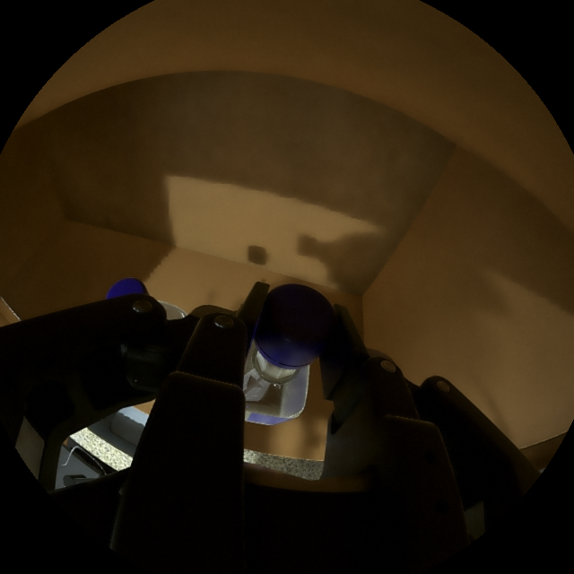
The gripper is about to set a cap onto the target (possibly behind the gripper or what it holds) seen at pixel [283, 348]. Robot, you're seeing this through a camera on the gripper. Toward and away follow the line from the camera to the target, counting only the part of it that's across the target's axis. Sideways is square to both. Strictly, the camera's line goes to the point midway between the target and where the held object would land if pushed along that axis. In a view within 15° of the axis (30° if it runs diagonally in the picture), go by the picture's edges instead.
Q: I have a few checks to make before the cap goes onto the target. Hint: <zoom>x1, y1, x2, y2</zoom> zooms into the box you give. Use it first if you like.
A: <zoom>210, 290, 350, 430</zoom>
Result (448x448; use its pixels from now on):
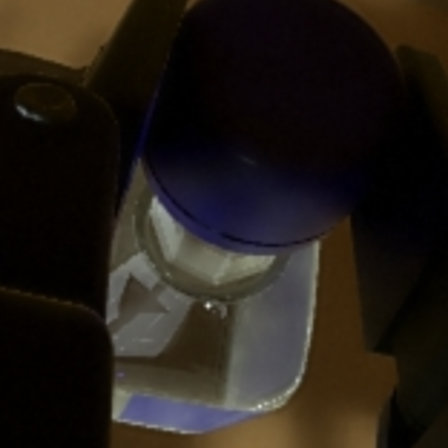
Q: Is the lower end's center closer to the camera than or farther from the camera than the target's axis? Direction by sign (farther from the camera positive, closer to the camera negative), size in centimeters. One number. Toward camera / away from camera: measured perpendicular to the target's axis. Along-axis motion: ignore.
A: -0.56
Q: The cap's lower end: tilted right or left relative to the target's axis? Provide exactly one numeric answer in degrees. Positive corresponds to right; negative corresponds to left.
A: -1
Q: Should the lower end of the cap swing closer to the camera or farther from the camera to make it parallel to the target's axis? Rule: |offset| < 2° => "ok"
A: Farther
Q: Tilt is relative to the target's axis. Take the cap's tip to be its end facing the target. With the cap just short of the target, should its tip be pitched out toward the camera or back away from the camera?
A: Back away from the camera
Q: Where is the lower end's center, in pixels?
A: [252, 150]
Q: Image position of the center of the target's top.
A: [234, 188]
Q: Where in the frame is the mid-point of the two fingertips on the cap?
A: [273, 78]
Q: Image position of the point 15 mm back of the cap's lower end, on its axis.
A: [285, 88]
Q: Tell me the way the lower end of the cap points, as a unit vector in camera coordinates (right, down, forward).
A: [-0.26, 0.67, 0.70]
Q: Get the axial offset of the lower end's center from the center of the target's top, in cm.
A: 2.48
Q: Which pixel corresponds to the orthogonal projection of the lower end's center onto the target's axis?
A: [268, 119]
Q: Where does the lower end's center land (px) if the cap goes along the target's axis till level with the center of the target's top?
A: [220, 214]
